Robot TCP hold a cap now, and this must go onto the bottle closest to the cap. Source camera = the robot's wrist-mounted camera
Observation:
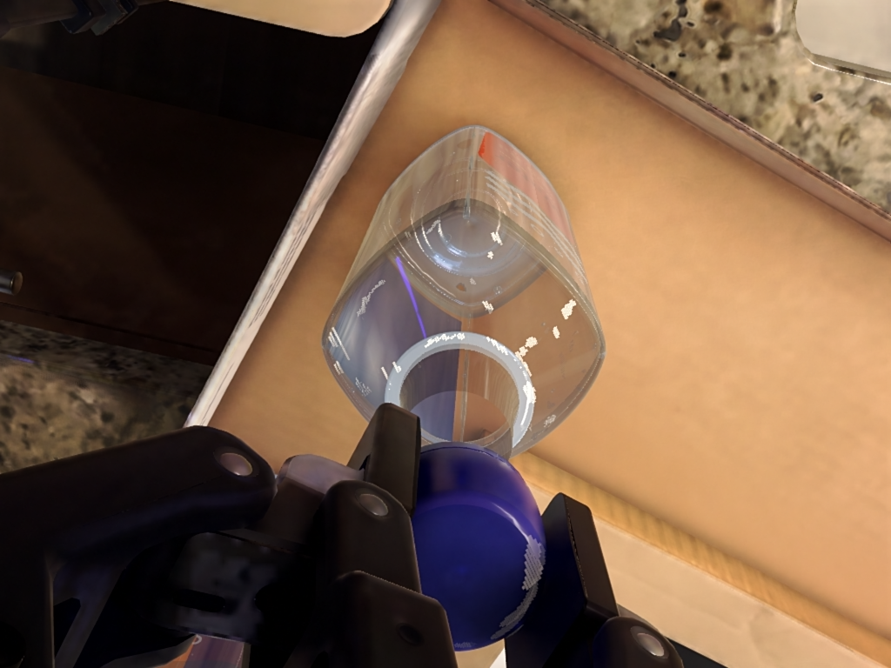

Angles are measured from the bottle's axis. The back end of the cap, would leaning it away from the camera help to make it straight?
Yes
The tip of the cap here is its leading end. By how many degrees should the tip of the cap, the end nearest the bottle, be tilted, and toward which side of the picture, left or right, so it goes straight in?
5° to the right
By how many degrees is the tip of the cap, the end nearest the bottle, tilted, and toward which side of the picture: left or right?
5° to the left
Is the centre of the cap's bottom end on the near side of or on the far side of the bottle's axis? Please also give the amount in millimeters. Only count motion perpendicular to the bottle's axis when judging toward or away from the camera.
far side, 0.5 mm
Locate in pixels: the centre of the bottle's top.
(456, 442)
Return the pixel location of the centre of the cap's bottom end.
(451, 516)
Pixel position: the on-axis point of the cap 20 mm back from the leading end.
(457, 571)
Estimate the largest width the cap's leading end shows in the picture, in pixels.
165 px
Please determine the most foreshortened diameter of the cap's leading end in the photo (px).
151 px
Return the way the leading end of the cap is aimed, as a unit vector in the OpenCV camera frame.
[-0.04, -0.24, 0.97]
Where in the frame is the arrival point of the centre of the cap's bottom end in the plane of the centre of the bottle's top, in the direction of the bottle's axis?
(456, 444)
